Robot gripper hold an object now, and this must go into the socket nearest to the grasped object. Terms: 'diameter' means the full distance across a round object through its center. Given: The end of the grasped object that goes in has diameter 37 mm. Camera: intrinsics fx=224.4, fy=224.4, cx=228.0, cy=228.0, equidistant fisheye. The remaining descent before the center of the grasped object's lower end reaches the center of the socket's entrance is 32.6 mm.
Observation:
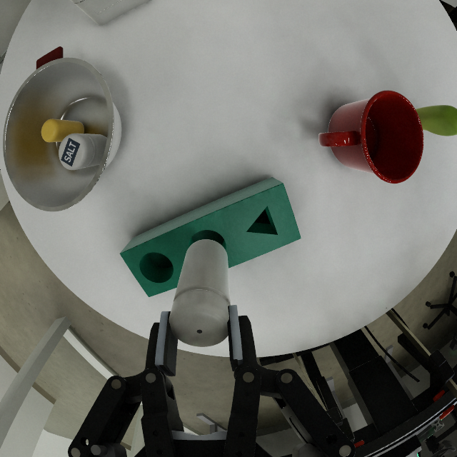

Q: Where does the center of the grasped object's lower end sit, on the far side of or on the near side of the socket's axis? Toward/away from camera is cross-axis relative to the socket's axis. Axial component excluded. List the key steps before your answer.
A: Leading end at (206, 257), socket at (207, 247)
Gap along the axis ≈ 32.6 mm
Pushed straight in, it lands at (207, 242)
Its miss has a component of 5.5 px to the near side
Scale that way ≈ 0.89 px/mm
Offset = 5.5 / 0.89 = 6.2 mm
Final answer: near side
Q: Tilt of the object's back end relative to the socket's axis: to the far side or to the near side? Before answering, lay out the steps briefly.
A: Leading end at (206, 257)
50 mm back along its center line: (203, 292)
If it were straight, that would be at (204, 290)
The difference has a component of 2.2 px to the far side
At about 1.14 px/mm, that's 2.2 / 1.14 = 1.9 mm
Its back end leans asin(1.9 / 50) = 2° that way, so its leading end points to the near side
Final answer: far side
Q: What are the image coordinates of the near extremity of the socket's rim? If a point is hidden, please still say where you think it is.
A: (208, 229)
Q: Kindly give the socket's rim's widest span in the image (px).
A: 38 px
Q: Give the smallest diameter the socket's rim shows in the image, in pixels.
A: 34 px
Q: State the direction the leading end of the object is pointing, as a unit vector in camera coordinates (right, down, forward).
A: [-0.03, -0.38, 0.92]
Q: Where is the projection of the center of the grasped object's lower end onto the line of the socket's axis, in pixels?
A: (206, 263)
